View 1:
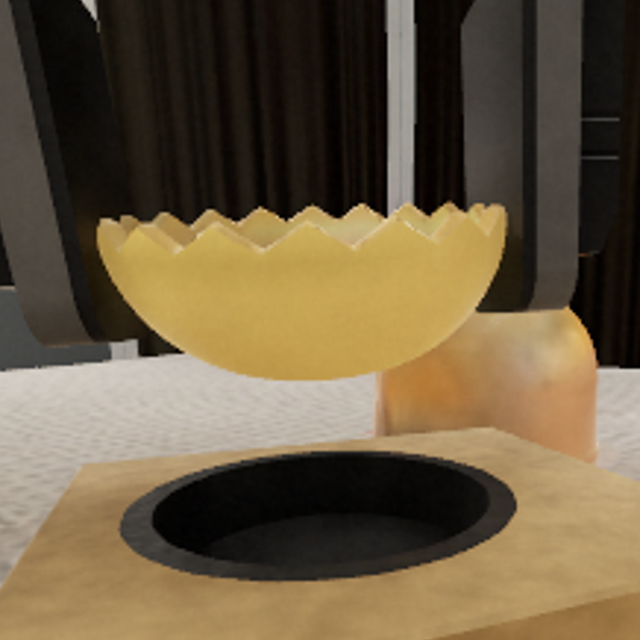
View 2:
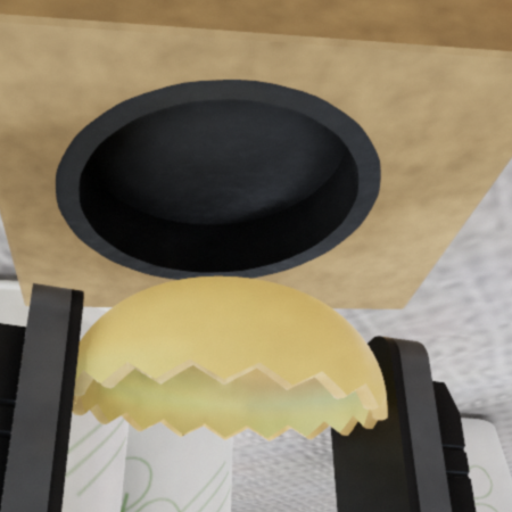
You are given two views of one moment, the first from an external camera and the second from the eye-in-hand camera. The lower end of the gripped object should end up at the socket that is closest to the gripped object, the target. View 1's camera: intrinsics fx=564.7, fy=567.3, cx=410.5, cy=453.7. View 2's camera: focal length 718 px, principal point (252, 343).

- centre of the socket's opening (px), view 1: (327, 495)
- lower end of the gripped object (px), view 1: (324, 360)
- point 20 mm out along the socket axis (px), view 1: (320, 351)
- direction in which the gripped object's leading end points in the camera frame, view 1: [0.03, 0.90, 0.43]
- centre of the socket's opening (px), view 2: (220, 200)
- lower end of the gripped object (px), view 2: (231, 298)
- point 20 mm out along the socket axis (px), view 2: (227, 307)
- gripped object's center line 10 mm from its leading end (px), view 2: (228, 360)
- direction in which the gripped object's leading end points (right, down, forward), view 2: [0.04, -0.96, 0.28]
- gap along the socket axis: 19 mm
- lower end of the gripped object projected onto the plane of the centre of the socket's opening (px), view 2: (224, 199)
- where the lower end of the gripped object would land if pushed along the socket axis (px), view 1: (330, 493)
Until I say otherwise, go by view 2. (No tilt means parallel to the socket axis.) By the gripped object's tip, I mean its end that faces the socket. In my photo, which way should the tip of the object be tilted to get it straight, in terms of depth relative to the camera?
Away from the camera
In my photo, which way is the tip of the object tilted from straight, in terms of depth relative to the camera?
Toward the camera
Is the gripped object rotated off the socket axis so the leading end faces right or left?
right
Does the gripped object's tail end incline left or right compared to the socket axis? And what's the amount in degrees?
7 degrees left
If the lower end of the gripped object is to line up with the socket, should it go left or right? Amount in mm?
1 mm left
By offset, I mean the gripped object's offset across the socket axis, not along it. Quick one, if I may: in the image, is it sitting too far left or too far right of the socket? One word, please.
right
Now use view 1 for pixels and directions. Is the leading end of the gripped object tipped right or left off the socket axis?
right
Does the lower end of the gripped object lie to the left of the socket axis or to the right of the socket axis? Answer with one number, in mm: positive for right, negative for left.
0
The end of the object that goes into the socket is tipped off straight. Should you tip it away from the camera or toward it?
toward
